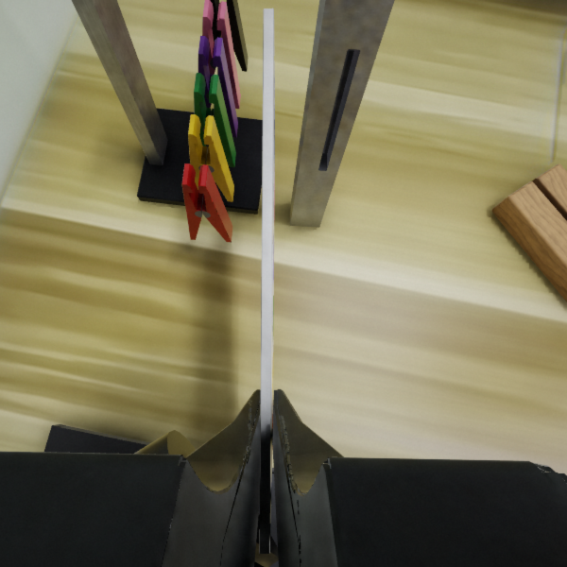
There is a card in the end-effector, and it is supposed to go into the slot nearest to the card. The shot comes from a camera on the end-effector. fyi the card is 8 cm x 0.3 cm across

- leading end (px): [270, 84]
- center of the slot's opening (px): [334, 122]
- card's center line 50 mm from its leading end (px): [269, 217]
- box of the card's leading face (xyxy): [263, 7, 275, 129]
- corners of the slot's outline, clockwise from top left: [347, 49], [360, 49], [326, 171], [318, 170]
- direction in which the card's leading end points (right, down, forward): [0.01, -1.00, 0.00]
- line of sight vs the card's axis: 62°
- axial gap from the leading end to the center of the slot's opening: 10.7 mm
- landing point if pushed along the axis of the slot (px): [272, 60]

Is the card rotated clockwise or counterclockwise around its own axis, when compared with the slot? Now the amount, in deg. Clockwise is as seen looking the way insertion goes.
counterclockwise, 1°

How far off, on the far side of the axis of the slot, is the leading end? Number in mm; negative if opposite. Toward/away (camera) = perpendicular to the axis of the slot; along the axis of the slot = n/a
-35.8

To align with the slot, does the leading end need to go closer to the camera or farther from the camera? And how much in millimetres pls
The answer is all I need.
farther, 35.8 mm

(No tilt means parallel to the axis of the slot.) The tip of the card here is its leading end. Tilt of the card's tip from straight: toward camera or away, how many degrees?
Toward, 14°

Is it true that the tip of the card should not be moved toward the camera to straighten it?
Yes

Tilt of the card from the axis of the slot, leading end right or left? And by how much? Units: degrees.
left, 2°

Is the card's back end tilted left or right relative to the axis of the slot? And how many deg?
right, 2°
